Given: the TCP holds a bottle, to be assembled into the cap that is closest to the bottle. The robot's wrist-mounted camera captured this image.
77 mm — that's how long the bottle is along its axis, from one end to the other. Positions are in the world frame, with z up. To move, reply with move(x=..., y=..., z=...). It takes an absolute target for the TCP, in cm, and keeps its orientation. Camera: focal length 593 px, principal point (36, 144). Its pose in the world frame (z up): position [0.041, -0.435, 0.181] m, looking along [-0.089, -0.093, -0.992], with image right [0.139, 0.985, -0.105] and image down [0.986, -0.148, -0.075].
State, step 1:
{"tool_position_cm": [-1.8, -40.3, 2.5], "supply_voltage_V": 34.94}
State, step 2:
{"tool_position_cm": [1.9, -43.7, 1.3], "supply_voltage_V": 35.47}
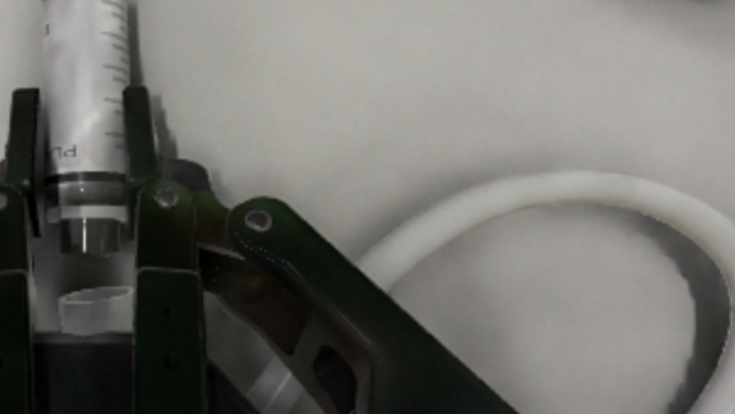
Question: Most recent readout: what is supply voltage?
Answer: 35.47 V
